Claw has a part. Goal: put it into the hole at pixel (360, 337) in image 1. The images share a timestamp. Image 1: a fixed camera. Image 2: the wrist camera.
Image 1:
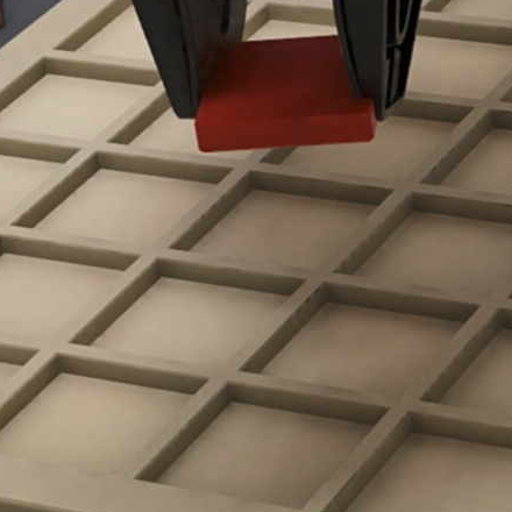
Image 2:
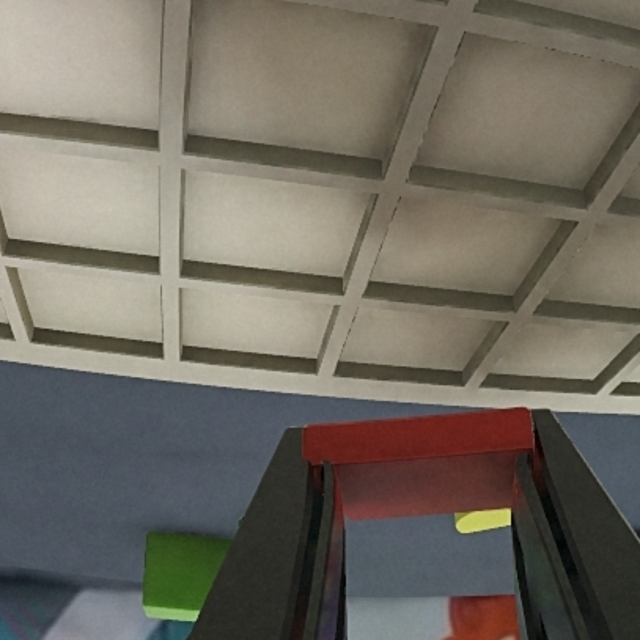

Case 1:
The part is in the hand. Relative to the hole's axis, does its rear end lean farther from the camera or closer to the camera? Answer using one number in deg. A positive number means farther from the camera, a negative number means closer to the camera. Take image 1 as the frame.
-1

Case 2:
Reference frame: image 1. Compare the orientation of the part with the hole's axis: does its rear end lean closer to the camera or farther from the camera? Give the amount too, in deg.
closer, 1°

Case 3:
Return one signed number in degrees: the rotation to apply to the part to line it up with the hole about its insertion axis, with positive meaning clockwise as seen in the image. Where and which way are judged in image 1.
22

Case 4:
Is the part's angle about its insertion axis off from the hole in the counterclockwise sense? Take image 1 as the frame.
Yes.
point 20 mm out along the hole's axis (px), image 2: [474, 380]
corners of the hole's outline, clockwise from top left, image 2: [400, 197], [577, 222], [514, 312], [362, 297]
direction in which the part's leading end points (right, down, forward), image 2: [-0.06, -0.83, 0.55]

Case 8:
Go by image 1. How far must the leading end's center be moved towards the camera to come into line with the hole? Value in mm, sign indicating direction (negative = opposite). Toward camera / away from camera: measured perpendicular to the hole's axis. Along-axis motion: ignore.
10.6

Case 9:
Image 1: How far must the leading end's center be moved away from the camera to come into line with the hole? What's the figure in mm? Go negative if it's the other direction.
-10.6
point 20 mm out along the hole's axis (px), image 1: [342, 218]
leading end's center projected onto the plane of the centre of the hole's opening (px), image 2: [416, 229]

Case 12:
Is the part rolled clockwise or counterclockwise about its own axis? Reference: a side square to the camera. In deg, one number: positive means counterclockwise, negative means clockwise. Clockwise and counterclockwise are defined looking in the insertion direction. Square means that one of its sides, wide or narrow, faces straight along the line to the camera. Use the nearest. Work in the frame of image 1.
-11
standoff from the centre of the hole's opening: 33.7 mm
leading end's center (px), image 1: [295, 106]

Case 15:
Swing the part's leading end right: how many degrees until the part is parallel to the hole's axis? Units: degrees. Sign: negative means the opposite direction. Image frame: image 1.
0
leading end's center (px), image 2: [427, 451]

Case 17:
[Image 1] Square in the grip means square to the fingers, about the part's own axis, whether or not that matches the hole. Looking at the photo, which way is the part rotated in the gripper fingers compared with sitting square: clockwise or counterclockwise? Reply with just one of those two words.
counterclockwise
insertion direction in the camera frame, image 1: [0.11, 0.85, 0.52]
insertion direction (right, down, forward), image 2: [-0.06, -0.82, 0.57]
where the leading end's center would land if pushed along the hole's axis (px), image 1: [326, 306]
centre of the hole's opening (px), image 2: [464, 261]
